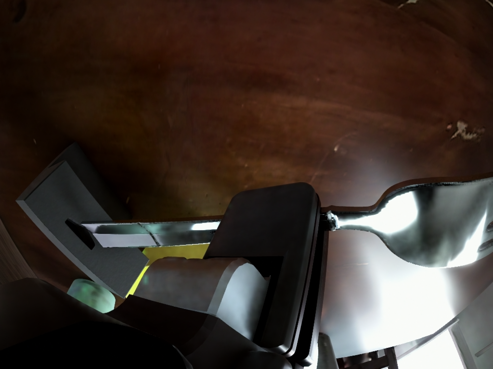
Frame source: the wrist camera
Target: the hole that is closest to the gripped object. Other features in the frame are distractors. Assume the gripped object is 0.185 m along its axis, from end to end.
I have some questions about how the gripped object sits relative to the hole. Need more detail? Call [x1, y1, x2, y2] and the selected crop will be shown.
[30, 150, 170, 290]
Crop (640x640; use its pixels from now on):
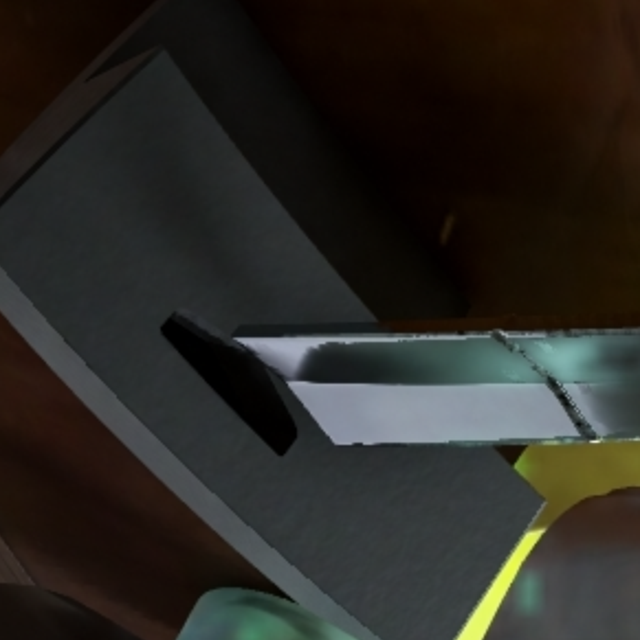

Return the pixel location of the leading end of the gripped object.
(287, 382)

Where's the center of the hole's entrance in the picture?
(238, 374)

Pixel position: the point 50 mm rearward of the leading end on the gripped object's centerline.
(552, 378)

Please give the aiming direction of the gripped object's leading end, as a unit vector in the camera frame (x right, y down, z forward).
[-0.86, 0.15, 0.48]

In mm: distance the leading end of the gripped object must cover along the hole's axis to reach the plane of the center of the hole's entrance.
7.8 mm

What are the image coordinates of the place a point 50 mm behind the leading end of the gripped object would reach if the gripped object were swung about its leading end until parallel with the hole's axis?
(542, 440)

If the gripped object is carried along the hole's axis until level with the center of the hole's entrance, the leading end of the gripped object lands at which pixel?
(261, 376)

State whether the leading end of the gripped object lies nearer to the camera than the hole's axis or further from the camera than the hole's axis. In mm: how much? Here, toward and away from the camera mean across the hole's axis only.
Further, 3.1 mm

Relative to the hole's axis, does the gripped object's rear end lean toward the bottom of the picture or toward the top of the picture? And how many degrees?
Up, 6°

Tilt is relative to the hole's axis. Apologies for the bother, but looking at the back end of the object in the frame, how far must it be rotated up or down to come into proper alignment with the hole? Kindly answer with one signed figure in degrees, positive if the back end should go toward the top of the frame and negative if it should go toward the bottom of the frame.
-6°
